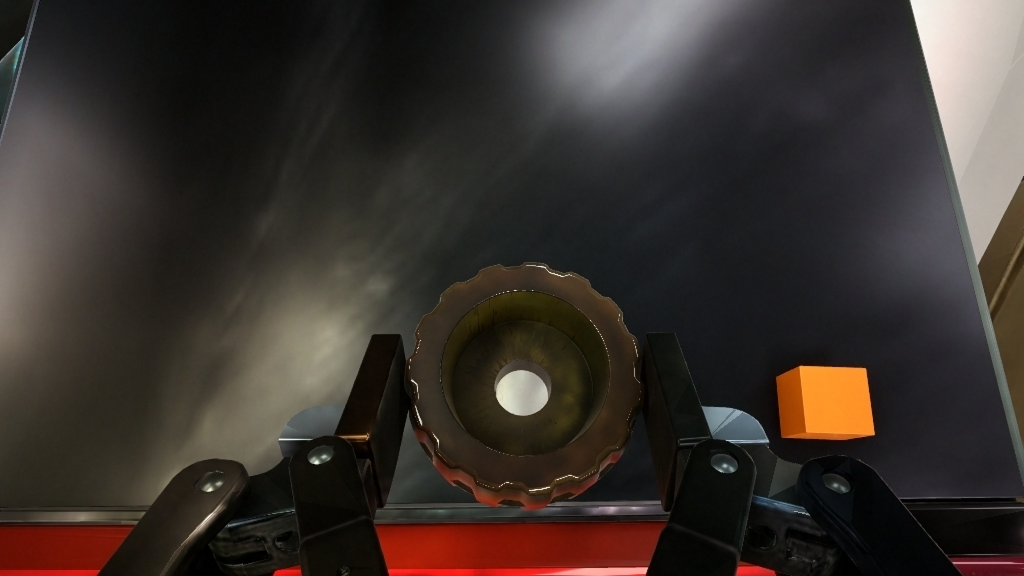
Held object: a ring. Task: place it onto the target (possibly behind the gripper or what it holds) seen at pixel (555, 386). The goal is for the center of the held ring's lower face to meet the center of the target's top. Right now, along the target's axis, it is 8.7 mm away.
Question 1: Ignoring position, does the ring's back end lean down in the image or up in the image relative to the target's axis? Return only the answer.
Up

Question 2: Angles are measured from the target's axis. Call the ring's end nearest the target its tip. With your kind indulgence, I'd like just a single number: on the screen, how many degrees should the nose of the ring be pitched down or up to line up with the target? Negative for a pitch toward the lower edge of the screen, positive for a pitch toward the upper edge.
+5°

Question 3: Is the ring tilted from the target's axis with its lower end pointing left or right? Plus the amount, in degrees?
1° left

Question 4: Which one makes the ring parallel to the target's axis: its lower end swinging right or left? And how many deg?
1° right

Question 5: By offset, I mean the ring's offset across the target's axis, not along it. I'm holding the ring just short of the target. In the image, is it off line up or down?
down

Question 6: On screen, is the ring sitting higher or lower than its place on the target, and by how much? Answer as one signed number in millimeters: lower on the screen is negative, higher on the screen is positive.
-4 mm

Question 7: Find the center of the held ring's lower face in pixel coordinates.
(521, 396)

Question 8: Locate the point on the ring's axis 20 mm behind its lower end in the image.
(523, 380)

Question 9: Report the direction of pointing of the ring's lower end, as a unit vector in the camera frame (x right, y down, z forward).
[-0.02, 0.38, 0.93]

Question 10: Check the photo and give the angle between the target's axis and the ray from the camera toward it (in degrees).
9

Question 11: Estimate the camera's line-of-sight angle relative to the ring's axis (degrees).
12

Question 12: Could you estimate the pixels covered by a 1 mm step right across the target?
3.3

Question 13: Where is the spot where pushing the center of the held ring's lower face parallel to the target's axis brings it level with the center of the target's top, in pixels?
(521, 400)

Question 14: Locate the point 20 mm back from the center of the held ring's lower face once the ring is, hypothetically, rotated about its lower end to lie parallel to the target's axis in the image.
(522, 387)

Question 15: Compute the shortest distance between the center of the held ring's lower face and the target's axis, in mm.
11
